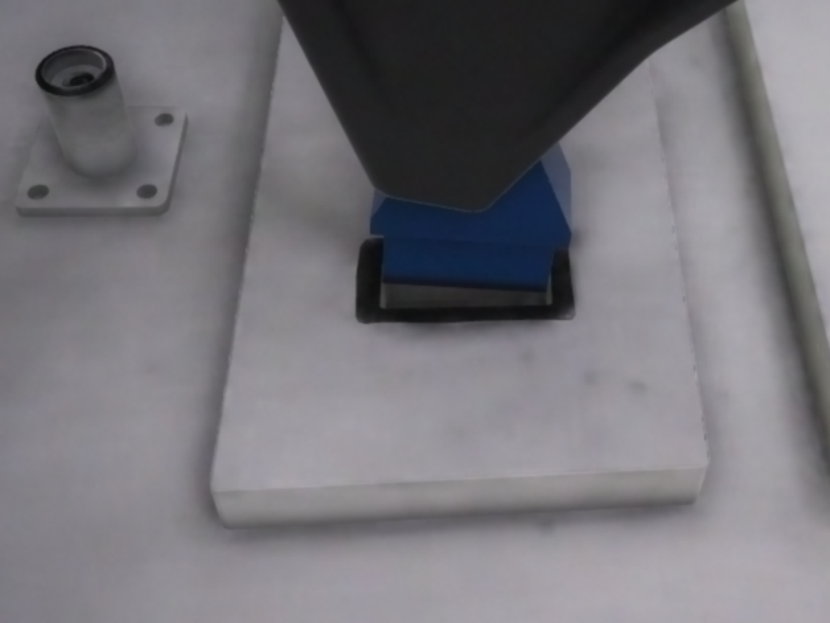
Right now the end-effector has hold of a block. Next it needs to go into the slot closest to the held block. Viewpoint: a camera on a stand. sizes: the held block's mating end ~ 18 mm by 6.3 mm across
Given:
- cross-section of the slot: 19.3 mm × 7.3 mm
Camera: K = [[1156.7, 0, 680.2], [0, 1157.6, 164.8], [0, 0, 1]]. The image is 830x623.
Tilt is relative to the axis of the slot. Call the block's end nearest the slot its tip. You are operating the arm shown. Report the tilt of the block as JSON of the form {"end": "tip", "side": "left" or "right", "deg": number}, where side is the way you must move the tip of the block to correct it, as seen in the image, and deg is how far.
{"end": "tip", "side": "right", "deg": 4}
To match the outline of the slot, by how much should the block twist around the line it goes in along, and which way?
Anticlockwise, 3°.
